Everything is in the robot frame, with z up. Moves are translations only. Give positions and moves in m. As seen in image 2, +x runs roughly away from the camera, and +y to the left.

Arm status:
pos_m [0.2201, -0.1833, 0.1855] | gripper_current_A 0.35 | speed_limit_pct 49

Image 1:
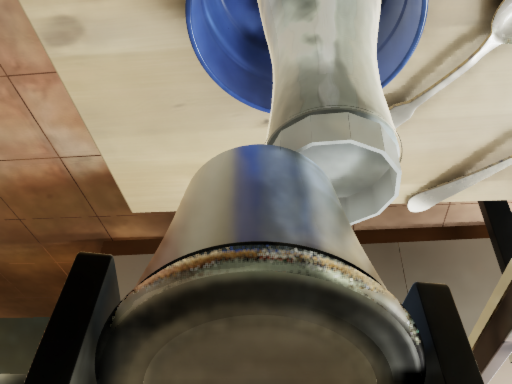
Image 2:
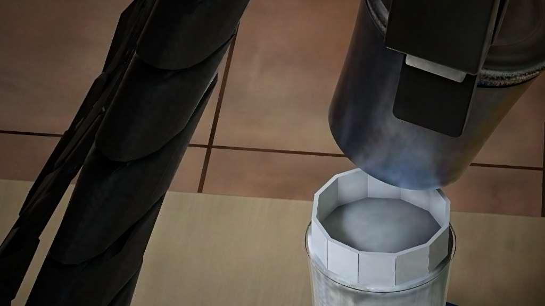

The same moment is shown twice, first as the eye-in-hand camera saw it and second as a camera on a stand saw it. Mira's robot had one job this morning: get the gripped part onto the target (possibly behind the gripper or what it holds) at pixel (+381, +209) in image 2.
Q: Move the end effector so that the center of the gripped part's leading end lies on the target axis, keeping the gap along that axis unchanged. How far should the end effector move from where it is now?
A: [-0.0217, 0.0085, 0.0000]
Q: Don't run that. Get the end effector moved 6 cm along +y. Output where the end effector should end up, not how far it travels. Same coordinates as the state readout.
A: [0.2201, -0.1233, 0.1855]
